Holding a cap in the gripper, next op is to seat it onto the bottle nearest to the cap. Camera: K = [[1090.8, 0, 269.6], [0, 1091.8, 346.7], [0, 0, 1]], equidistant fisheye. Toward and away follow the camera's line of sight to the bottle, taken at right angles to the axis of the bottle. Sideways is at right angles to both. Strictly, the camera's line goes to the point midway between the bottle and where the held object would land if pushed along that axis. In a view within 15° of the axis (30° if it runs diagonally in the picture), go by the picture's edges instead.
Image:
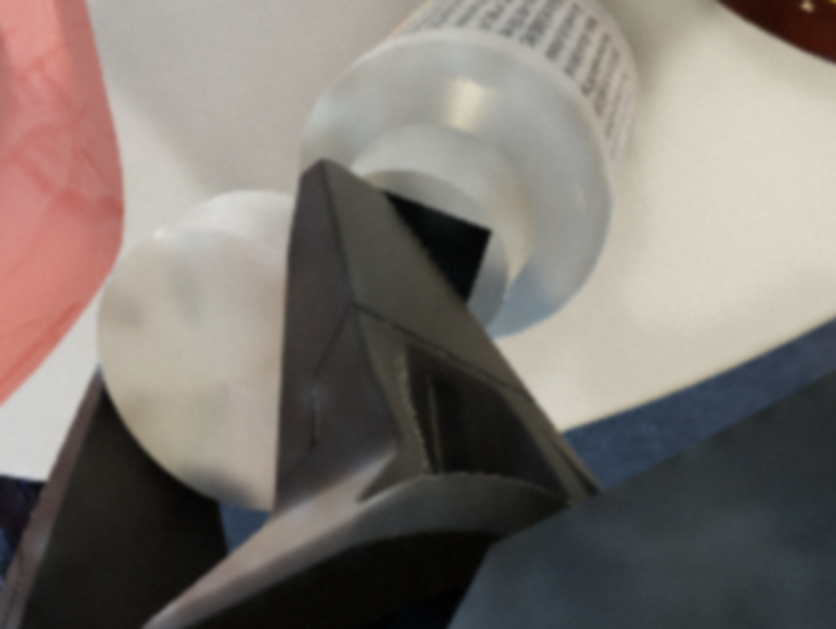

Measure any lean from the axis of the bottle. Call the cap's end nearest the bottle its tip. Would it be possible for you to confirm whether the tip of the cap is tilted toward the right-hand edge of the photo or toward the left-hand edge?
It is tilted toward the right-hand edge.

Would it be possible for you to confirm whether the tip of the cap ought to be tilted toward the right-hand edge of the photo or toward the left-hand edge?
It ought to be tilted toward the left-hand edge.

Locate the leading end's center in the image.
(276, 330)

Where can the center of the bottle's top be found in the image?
(408, 264)

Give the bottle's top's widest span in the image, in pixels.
204 px

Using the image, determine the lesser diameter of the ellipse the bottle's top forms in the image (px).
173 px

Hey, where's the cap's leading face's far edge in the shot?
(217, 422)

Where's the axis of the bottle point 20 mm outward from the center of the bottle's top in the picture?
(369, 328)

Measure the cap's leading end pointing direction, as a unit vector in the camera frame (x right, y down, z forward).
[0.45, -0.42, 0.78]

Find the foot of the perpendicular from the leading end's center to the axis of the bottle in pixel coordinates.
(353, 355)

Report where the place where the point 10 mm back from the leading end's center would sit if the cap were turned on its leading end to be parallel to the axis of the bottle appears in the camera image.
(247, 369)

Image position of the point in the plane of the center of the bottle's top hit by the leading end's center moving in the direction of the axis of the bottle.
(341, 244)

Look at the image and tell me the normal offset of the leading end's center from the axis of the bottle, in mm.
11 mm
